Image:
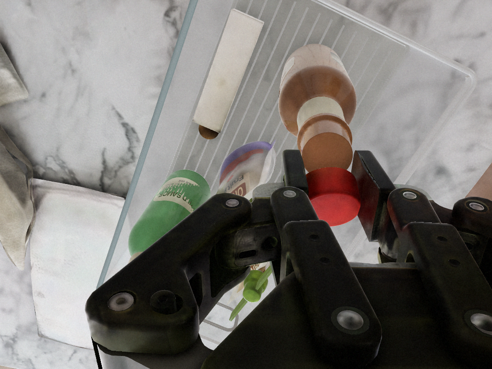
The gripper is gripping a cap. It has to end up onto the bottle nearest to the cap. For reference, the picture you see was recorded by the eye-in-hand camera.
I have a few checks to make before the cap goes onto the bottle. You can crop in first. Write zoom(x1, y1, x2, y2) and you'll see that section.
zoom(260, 100, 390, 230)
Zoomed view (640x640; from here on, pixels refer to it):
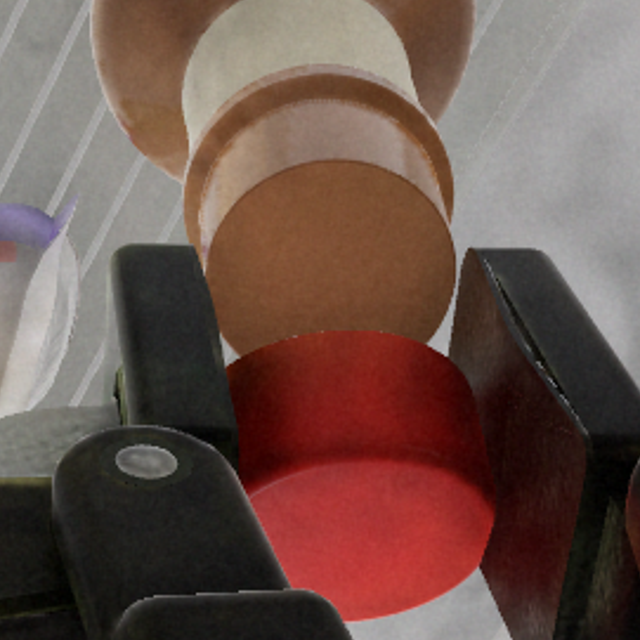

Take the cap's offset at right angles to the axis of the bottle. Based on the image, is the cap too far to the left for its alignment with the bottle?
Yes

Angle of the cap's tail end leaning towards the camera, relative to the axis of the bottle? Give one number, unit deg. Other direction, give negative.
-25

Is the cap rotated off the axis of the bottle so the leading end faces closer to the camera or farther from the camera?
Closer

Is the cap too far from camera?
Yes

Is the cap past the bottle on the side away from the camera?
Yes
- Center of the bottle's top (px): (328, 277)
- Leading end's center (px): (327, 425)
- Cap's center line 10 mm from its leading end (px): (338, 522)
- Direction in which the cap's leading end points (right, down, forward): [0.03, -0.79, 0.62]
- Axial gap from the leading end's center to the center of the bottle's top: 16.1 mm
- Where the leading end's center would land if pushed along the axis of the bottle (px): (318, 345)
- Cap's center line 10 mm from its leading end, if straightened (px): (333, 482)
